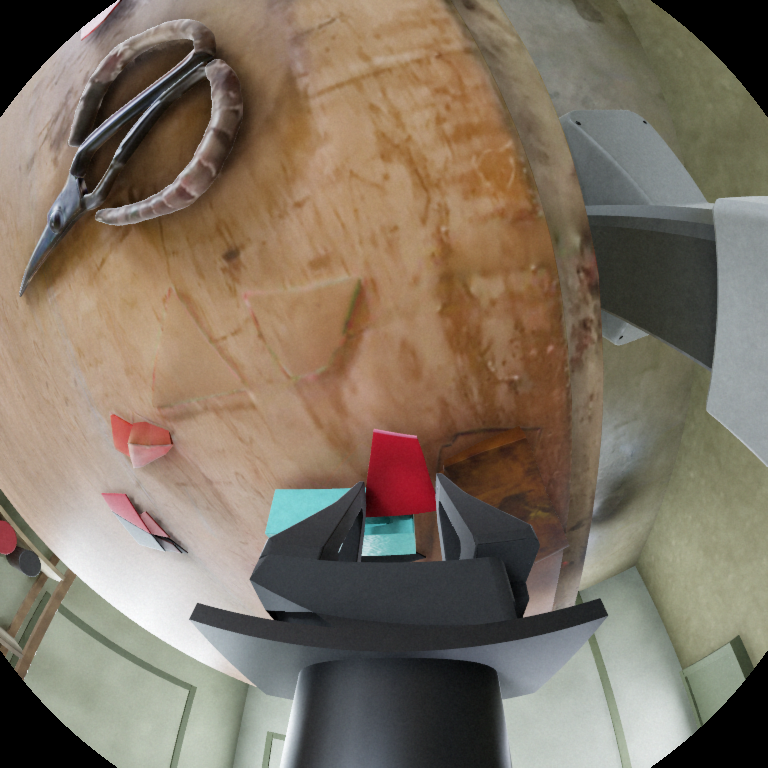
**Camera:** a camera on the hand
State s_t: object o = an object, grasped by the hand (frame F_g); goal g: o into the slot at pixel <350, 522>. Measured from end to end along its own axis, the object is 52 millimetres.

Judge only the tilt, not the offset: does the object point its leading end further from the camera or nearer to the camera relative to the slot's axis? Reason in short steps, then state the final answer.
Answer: If it were straight, the object would be seen about 28° from end-on
It's seen about 50° from end-on
Its tail end leans 50 - 28 = 22° further from the camera, so its leading end points nearer to the camera
Final answer: nearer
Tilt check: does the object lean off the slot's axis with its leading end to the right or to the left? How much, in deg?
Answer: left, 5°
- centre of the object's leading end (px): (401, 514)
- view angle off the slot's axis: 29°
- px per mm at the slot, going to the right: 1.8
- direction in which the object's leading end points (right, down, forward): [0.11, 0.95, 0.28]
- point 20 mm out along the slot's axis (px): (342, 505)
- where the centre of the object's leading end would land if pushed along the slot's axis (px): (402, 518)
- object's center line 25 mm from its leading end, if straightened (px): (397, 490)
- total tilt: 22°
